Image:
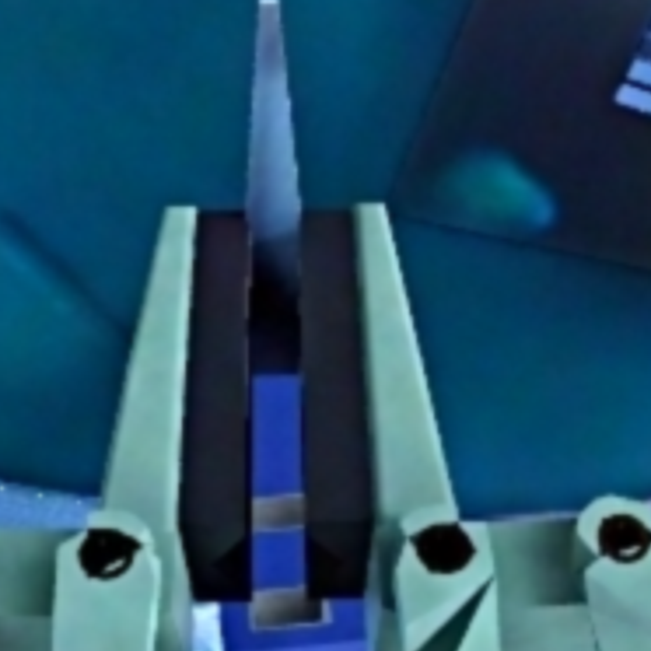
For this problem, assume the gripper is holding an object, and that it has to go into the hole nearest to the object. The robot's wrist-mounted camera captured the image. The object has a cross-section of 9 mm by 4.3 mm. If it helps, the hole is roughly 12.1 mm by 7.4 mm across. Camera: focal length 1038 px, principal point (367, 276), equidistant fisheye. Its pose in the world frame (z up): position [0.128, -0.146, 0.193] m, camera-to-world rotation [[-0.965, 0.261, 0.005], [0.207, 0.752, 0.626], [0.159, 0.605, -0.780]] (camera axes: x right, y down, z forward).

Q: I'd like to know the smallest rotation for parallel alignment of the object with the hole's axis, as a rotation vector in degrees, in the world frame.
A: [0, 0, 1]

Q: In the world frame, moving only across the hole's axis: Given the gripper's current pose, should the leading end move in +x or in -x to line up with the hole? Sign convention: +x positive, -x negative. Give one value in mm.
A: 1.6

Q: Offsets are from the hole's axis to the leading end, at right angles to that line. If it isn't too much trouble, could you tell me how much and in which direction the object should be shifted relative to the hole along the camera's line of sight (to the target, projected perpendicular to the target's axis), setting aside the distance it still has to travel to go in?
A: 1.8 mm away from the camera

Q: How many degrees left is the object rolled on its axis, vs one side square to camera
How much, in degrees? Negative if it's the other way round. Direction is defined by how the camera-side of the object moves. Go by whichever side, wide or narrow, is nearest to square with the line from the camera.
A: 0.5

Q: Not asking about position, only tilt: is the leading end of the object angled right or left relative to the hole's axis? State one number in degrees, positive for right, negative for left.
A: -0.7

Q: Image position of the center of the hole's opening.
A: (275, 513)

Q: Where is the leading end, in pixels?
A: (277, 367)

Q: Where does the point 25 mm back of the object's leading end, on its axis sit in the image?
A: (273, 238)

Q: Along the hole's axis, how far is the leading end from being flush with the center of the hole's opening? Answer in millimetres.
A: 38.2 mm

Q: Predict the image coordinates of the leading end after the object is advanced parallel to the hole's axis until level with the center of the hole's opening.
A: (285, 520)

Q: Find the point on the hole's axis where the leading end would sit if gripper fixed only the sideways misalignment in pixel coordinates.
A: (266, 360)
